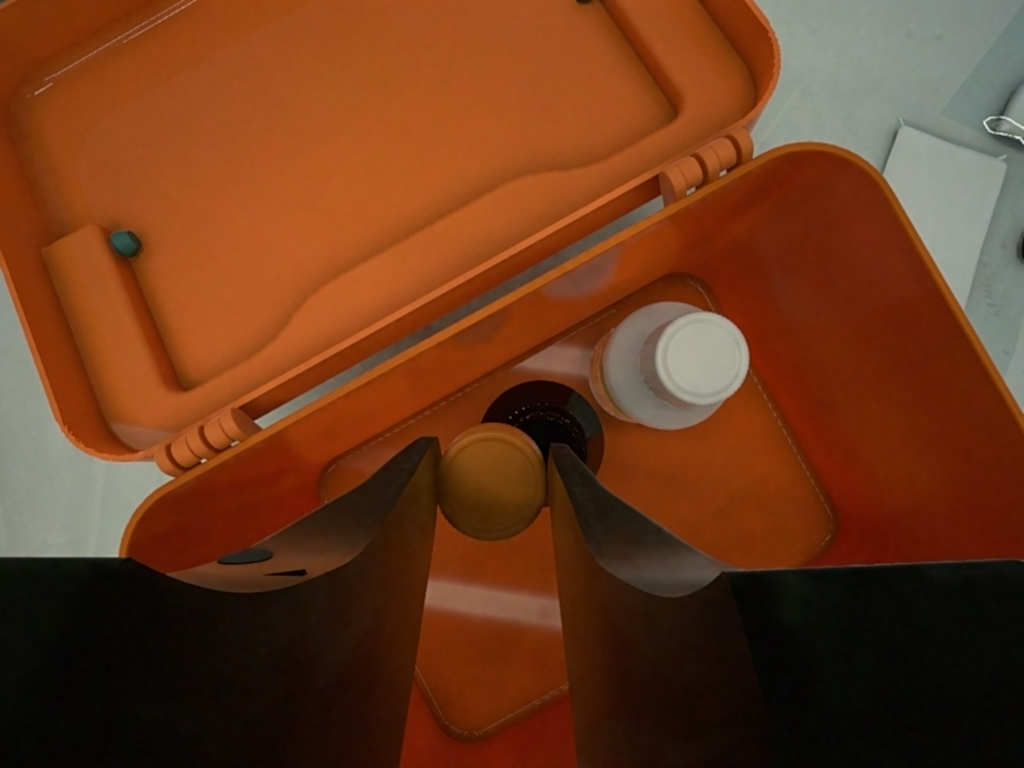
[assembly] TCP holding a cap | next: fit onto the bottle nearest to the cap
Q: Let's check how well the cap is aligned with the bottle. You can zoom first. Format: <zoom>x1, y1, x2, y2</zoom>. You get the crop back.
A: <zoom>360, 330, 640, 610</zoom>
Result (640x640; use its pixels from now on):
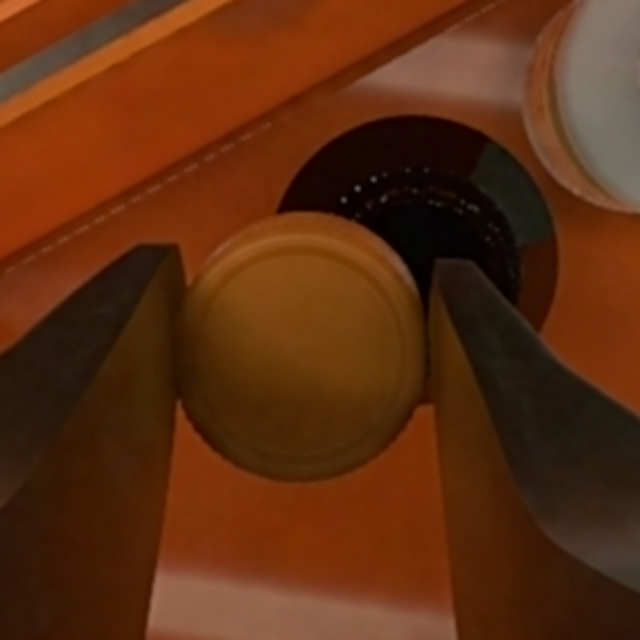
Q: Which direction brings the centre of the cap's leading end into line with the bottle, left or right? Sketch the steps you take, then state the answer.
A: Leading end at x=304, y=333, bottle at x=419, y=282
Gap along the axis ≈ 11.7 mm
Pushed straight on, it lands at x=309, y=321
Its miss has a component of 110.2 px left
Scale that way ≈ 7.76 px/mm
Offset = 110.2 / 7.76 = 14.2 mm
Answer: right
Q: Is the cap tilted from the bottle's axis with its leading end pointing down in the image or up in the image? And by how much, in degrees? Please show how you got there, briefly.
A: Leading end at x=304, y=333
10 mm back along its center line: x=301, y=346
If it were straight, that would be at x=299, y=345
The difference has a component of 0.9 px down in the image
At about 8.92 px/mm, that's 0.9 / 8.92 = 0.1 mm
Its rear end leans asin(0.1 / 10) = 1° that way, so its leading end points up in the image
Answer: up, 1 degree
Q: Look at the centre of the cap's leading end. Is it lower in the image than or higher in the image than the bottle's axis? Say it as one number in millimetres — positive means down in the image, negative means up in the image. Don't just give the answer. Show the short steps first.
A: Leading end at x=304, y=333, bottle at x=419, y=282
Gap along the axis ≈ 11.7 mm
Pushed straight on, it lands at x=309, y=321
Its miss has a component of 39.4 px down in the image
Scale that way ≈ 7.78 px/mm
Offset = 39.4 / 7.78 = 5.1 mm
Answer: +5.1
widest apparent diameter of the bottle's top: 187 px
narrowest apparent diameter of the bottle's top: 183 px
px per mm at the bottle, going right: 7.8
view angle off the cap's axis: 9 degrees
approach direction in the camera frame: [0.03, 0.02, 1.00]
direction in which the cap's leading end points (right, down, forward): [0.01, 0.01, 1.00]
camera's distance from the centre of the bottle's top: 17.2 cm
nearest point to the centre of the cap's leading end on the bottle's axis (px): x=422, y=291
